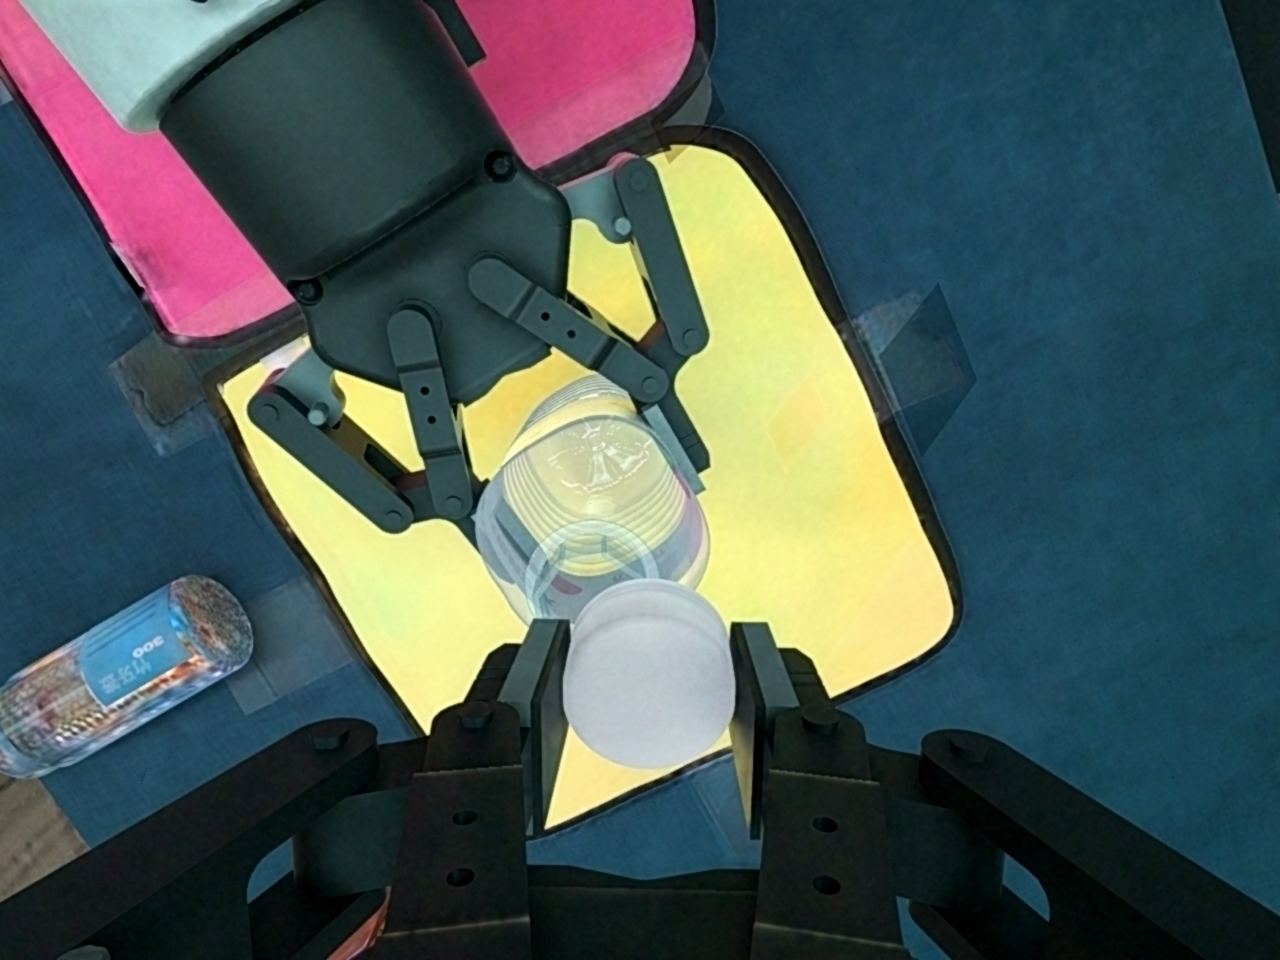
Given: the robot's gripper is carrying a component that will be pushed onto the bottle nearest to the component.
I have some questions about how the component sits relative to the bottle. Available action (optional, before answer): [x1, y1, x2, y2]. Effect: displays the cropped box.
[480, 440, 840, 800]
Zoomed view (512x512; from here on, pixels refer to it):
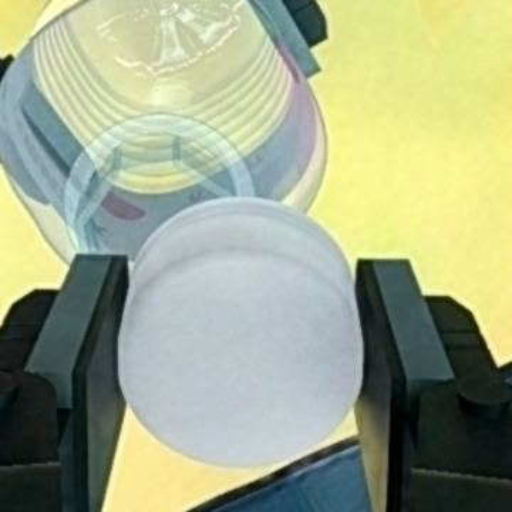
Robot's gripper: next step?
Tilt the component's tail end 4 degrees to the right and 6 degrees toward the viewer, pivoting on its leading end. Move the component 11.5 mm to the left and 3.1 mm toward the viewer. Then guide it straight on.
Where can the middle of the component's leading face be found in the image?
[241, 300]
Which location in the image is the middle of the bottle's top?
[159, 241]
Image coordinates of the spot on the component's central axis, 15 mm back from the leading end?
[240, 359]
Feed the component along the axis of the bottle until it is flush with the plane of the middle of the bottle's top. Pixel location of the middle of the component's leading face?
[235, 256]
